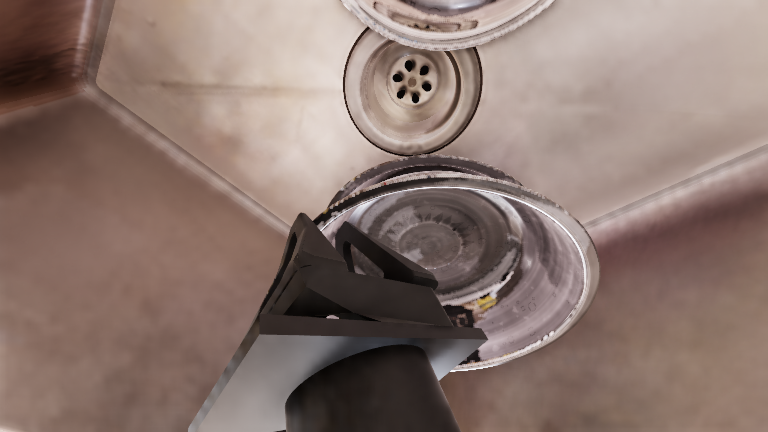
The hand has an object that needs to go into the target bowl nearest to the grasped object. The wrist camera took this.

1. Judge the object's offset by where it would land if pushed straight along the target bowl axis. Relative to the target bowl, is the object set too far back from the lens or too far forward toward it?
Too far forward toward the lens, 19 mm.
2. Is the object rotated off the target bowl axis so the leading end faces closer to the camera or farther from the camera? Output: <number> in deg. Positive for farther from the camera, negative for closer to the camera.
1.8
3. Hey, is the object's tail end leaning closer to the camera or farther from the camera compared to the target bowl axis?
closer
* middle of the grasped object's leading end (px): (429, 245)
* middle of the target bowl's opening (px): (427, 255)
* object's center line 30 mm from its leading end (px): (430, 271)
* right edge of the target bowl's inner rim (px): (537, 257)
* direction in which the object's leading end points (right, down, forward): [0.08, -0.60, 0.80]
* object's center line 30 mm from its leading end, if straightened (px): (429, 272)
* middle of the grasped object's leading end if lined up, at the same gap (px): (427, 260)
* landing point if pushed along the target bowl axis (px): (429, 241)
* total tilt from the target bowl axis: 2.8°
